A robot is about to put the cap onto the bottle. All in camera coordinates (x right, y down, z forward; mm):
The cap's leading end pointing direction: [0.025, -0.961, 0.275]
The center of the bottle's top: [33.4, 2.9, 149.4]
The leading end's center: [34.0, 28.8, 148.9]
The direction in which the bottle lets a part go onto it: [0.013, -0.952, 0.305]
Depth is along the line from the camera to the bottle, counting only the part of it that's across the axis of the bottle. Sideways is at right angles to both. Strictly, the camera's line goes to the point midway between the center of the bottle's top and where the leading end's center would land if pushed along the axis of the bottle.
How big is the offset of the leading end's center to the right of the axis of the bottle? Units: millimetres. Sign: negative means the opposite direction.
-1
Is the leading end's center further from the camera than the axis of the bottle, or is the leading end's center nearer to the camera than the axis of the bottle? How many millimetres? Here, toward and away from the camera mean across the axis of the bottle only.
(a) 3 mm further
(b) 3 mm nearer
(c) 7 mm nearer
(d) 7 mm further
d
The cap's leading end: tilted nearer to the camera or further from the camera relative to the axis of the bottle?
Nearer
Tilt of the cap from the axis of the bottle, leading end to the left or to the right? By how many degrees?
1° right
